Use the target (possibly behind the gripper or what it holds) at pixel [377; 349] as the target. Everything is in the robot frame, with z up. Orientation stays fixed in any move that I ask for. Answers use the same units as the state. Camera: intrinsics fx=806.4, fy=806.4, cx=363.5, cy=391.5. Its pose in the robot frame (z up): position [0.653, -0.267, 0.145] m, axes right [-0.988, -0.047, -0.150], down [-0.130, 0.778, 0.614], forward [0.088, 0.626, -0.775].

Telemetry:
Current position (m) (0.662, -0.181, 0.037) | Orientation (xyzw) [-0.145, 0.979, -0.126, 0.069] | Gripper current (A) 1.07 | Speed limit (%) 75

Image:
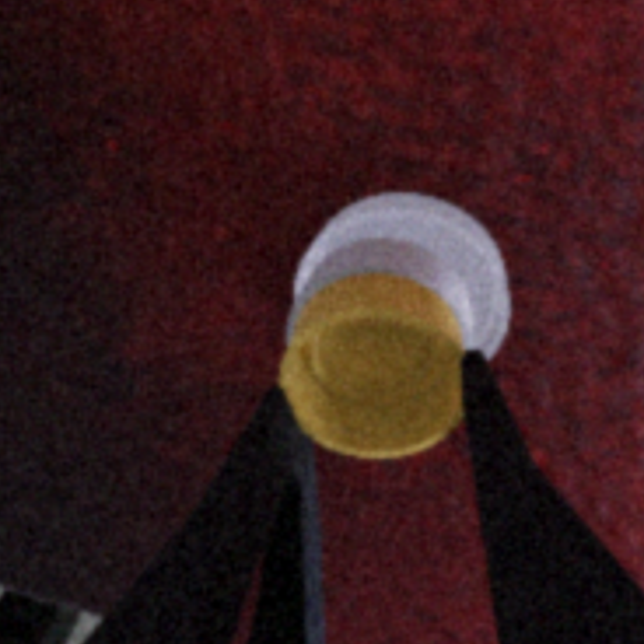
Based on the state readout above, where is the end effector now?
(0.662, -0.181, 0.037)
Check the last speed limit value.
75%
